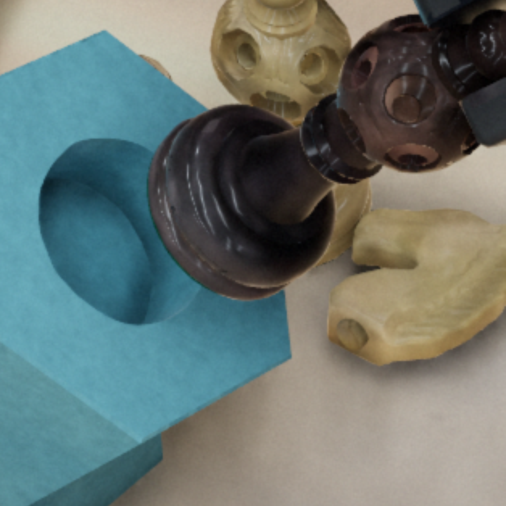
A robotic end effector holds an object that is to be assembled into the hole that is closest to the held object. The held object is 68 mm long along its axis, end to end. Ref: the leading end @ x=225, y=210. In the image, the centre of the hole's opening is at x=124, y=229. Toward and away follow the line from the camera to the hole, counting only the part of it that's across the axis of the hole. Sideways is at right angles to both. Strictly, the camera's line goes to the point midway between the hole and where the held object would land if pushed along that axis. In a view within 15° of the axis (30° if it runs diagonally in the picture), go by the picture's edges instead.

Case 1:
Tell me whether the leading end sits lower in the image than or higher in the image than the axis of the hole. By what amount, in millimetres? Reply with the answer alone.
5.7 mm lower

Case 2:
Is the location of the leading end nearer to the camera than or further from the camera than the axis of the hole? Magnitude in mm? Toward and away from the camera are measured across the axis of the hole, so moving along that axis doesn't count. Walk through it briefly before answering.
Leading end at x=225, y=210, hole at x=124, y=229
Gap along the axis ≈ 15.2 mm
Pushed straight in, it lands at x=167, y=247
Its miss has a component of 25.9 px further from the camera
Scale that way ≈ 5.22 px/mm
Offset = 25.9 / 5.22 = 5.0 mm
So: 5.0 mm further

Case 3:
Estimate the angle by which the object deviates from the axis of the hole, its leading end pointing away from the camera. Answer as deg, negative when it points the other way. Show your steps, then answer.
If it were straight, the object would be seen about 42° from end-on
It's seen about 43° from end-on
Its back end leans 43 - 42 = 1° further from the camera, so its leading end points nearer to the camera
So: -1
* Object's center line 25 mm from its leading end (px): x=332, y=144
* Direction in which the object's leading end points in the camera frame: [-0.52, 0.33, 0.79]
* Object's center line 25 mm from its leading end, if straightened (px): x=327, y=143
